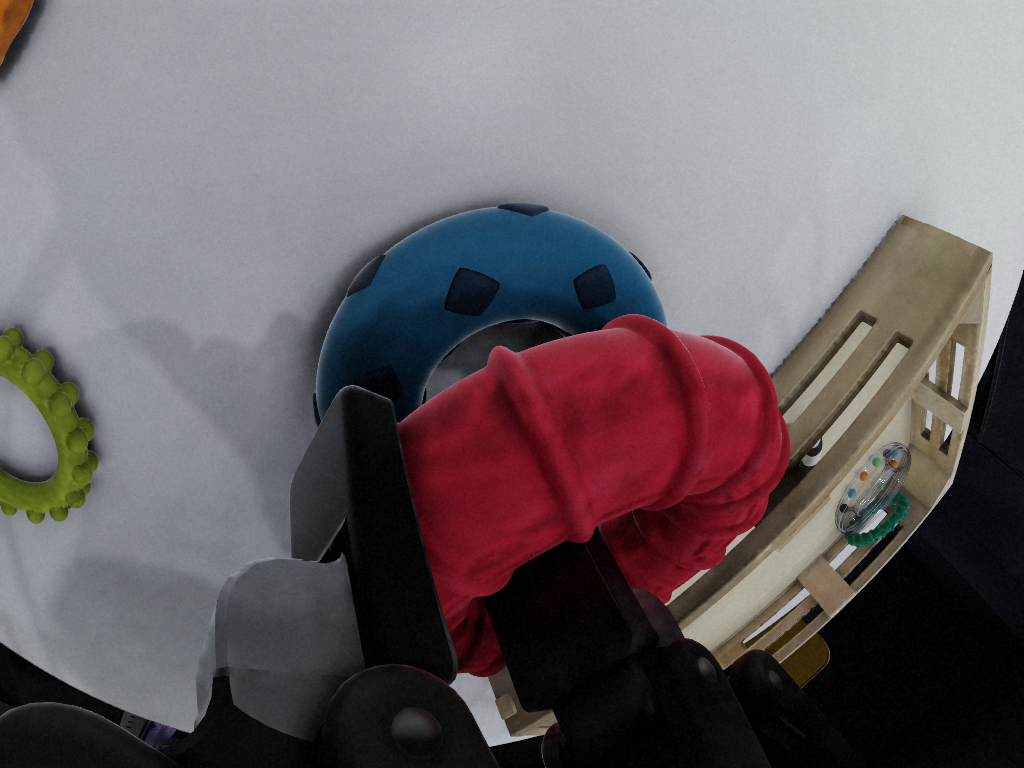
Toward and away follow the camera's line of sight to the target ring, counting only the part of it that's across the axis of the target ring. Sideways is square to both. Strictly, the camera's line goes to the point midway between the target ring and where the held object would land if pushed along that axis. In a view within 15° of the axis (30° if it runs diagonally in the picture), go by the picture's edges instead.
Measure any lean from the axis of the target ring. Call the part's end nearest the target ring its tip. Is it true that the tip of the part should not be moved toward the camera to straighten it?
Yes
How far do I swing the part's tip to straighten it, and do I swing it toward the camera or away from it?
12°, away from the camera
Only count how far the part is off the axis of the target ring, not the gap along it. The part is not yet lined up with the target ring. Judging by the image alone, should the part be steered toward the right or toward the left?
Toward the right
